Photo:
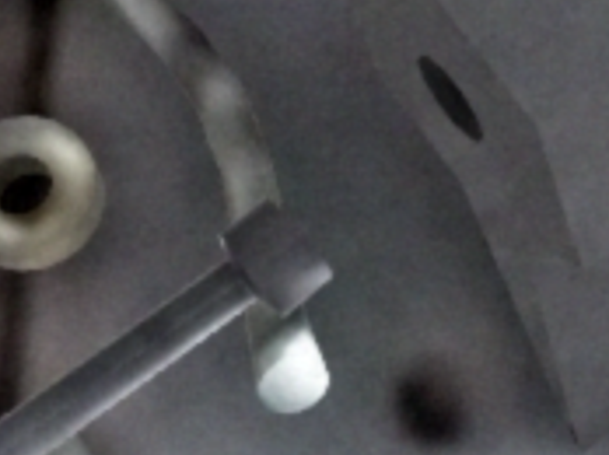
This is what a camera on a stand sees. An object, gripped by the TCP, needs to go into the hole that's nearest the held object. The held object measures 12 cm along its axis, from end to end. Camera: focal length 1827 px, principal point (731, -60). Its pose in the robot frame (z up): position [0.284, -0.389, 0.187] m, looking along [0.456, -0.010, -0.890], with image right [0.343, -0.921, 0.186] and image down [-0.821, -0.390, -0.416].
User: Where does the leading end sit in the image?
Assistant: (301, 234)
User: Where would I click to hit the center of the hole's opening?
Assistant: (449, 98)
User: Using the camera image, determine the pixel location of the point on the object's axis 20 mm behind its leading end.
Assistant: (59, 413)
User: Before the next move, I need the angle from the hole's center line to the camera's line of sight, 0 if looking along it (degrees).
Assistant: 76°
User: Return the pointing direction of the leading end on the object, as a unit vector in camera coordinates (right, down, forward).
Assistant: [0.76, -0.56, 0.33]
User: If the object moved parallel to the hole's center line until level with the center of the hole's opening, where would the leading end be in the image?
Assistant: (483, 106)
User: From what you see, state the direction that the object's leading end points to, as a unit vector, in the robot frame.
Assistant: [0.87, -0.48, 0.08]
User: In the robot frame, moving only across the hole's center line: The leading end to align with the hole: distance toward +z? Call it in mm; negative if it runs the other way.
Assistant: -7
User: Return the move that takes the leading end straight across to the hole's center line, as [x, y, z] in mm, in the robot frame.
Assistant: [1.8, 3.3, -6.6]
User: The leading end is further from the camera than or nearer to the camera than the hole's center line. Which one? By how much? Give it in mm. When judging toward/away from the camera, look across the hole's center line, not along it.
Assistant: Nearer, 7 mm
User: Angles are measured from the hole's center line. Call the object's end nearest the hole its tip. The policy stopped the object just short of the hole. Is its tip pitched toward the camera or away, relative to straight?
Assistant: Its tip is pitched toward the camera.
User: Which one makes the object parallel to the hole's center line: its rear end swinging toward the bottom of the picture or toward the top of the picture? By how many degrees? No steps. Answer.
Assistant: Up, 1°
